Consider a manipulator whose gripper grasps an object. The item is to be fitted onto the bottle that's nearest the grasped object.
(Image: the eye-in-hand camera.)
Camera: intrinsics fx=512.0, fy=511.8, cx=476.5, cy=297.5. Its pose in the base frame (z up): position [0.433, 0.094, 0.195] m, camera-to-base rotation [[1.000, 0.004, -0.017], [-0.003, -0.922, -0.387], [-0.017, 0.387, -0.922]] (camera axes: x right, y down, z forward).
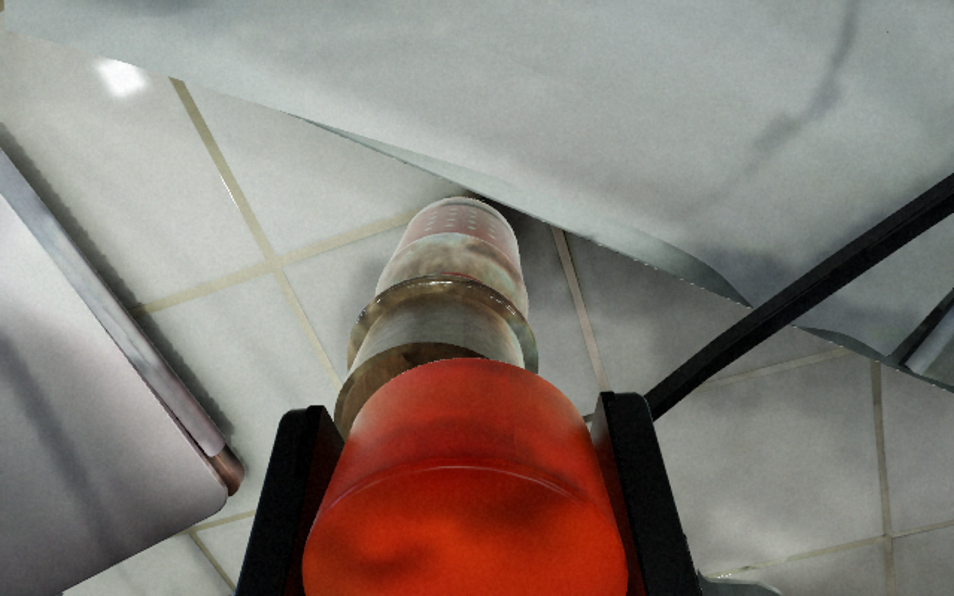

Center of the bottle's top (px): [432, 429]
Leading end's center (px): [470, 464]
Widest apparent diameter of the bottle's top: 199 px
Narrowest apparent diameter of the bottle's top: 163 px
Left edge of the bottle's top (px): [332, 420]
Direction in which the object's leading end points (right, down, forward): [0.02, -0.38, 0.92]
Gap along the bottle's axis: 9 mm
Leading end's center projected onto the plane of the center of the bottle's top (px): [471, 431]

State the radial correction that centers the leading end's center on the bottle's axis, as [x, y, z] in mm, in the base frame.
[-7.4, 0.4, 0.0]

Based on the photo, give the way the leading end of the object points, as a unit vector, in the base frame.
[0.00, -0.01, -1.00]

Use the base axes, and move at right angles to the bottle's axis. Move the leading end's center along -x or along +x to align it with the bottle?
-x
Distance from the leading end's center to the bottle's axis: 7 mm
